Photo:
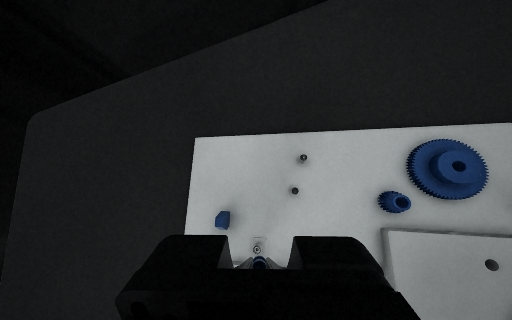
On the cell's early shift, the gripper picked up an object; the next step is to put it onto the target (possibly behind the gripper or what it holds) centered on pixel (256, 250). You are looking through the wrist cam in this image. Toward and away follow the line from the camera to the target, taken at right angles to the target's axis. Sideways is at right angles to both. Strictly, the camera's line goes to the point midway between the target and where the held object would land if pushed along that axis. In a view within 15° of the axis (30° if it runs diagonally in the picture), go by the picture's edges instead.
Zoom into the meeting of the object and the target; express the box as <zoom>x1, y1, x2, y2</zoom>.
<zoom>210, 220, 310, 320</zoom>
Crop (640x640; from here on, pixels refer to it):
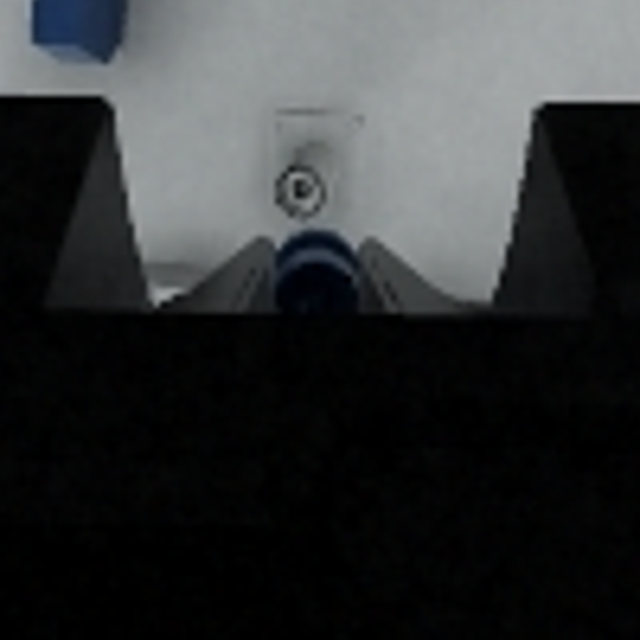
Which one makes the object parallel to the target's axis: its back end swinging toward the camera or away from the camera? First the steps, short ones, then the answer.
Leading end at (316, 282)
10 mm back along its center line: (315, 305)
If it were straight, that would be at (303, 312)
The difference has a component of 13.0 px toward the camera
At about 7.65 px/mm, that's 13.0 / 7.65 = 1.7 mm
Its back end leans asin(1.7 / 10) = 10° that way, so its leading end points away from the camera
=> Away
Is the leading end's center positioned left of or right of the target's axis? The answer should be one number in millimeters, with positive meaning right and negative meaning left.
8.4
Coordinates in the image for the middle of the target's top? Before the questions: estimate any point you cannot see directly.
(299, 193)
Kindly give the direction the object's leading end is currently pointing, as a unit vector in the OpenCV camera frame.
[0.03, 0.31, 0.95]
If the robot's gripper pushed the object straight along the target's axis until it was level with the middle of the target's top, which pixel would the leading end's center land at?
(339, 229)
